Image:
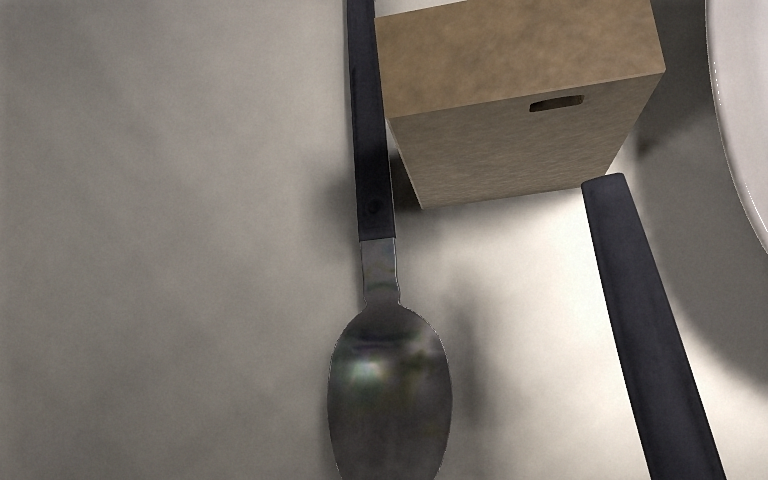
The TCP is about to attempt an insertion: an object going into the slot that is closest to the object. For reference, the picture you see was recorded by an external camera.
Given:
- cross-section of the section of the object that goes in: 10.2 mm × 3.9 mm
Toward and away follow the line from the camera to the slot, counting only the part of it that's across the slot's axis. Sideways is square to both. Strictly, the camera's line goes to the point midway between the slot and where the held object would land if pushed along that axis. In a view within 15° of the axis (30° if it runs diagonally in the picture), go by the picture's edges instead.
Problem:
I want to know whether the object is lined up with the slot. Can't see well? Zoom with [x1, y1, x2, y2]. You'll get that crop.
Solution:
[438, 60, 768, 390]
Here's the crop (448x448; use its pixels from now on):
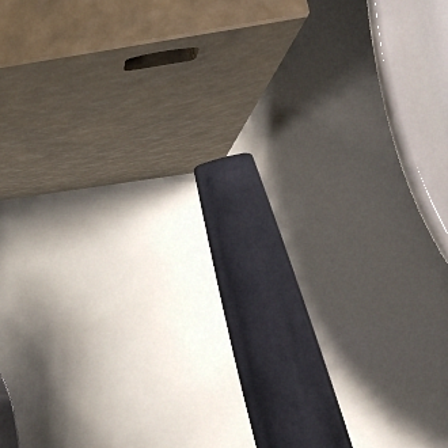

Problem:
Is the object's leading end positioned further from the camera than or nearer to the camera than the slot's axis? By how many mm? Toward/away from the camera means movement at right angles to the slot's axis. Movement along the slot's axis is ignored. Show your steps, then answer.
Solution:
Leading end at (221, 159), slot at (161, 58)
Gap along the axis ≈ 18.2 mm
Pushed straight in, it lands at (200, 55)
Its miss has a component of 6.1 px further from the camera
Scale that way ≈ 2.49 px/mm
Offset = 6.1 / 2.49 = 2.4 mm
Answer: further, 2.4 mm

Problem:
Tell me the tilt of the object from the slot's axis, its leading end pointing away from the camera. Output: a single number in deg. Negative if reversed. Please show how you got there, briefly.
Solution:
If it were straight, the object would be seen about 73° from end-on
It's seen about 63° from end-on
Its tail end leans 73 - 63 = 10° nearer to the camera, so its leading end points further from the camera
Answer: +10

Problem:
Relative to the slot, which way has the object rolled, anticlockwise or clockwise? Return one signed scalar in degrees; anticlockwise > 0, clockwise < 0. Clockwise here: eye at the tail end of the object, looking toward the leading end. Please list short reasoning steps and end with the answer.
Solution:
Across its leading end, its midline runs from (192, 166) to (250, 151)
Matched to the slot, that would run from (192, 163) to (250, 154)
So it's rolled about 12° anticlockwise
Answer: +12

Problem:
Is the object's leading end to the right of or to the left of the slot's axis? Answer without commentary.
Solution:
right

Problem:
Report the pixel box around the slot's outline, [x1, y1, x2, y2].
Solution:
[123, 47, 198, 70]

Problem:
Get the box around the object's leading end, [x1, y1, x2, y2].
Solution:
[192, 147, 251, 170]

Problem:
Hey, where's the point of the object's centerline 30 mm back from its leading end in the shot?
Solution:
(271, 339)

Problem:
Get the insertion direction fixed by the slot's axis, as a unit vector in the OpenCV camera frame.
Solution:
[-0.10, -0.97, 0.24]

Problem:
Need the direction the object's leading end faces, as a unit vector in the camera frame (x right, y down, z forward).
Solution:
[-0.09, -0.91, 0.41]
